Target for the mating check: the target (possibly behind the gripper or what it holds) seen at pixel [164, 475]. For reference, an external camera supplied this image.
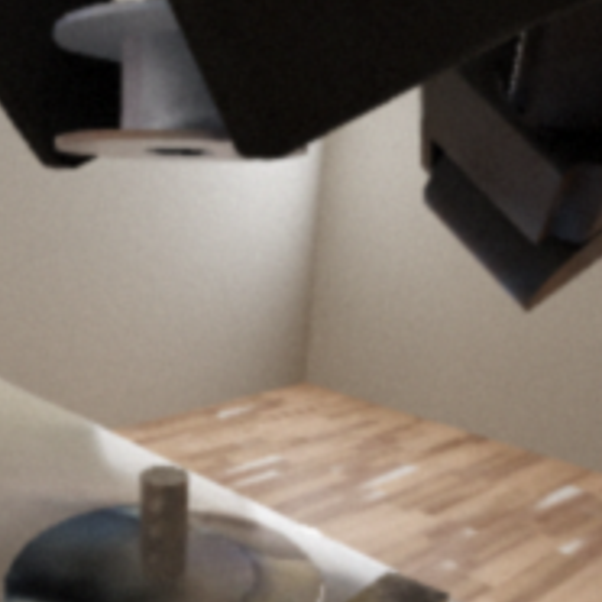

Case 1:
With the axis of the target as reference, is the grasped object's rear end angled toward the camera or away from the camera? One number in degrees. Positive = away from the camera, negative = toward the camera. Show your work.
Bottom at [180, 152]
10 mm back along its center line: [185, 15]
If it were straight, that would be at [183, 13]
The difference has a component of 1.6 px away from the camera
At about 2.25 px/mm, that's 1.6 / 2.25 = 0.7 mm
Its rear end leans asin(0.7 / 10) = 4° that way, so its bottom points toward the camera
So: 4
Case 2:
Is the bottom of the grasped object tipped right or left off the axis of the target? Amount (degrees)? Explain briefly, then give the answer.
Bottom at [180, 152]
10 mm back along its center line: [185, 15]
If it were straight, that would be at [183, 13]
The difference has a component of 1.6 px right
At about 12.65 px/mm, that's 1.6 / 12.65 = 0.1 mm
Its rear end leans asin(0.1 / 10) = 1° that way, so its bottom points left
So: left, 1°
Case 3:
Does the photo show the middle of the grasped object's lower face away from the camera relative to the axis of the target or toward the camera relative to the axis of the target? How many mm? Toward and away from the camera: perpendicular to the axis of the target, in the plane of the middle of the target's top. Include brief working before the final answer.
Bottom at [180, 152], target at [164, 475]
Gap along the axis ≈ 33.2 mm
Pushed straight on, it lands at [173, 506]
Its miss has a component of 31.2 px toward the camera
Scale that way ≈ 3.93 px/mm
Offset = 31.2 / 3.93 = 7.9 mm
So: toward, 7.9 mm
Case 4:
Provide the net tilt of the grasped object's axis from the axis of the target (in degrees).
4°
